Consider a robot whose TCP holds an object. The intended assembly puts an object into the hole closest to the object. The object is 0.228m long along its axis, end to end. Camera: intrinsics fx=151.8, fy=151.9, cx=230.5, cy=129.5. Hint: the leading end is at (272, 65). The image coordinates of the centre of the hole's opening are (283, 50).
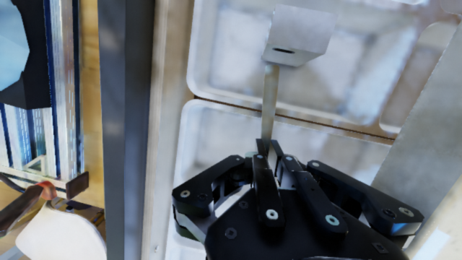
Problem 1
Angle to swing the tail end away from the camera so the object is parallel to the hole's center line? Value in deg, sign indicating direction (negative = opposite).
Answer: 7
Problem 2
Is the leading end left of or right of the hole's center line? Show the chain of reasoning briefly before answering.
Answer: Leading end at (272, 65), hole at (283, 50)
Gap along the axis ≈ 12.8 mm
Pushed straight in, it lands at (276, 51)
Its miss has a component of 6.9 px left
Scale that way ≈ 1.05 px/mm
Offset = 6.9 / 1.05 = 6.6 mm
Answer: Left
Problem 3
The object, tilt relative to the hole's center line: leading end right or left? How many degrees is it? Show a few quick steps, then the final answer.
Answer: Leading end at (272, 65)
50 mm back along its center line: (268, 114)
If it were straight, that would be at (260, 112)
The difference has a component of 8.0 px right
At about 0.94 px/mm, that's 8.0 / 0.94 = 8.5 mm
Its tail end leans asin(8.5 / 50) = 10° that way, so its leading end points left
Answer: Left, 10 degrees
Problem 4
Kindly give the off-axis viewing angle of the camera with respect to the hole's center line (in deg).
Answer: 76 degrees
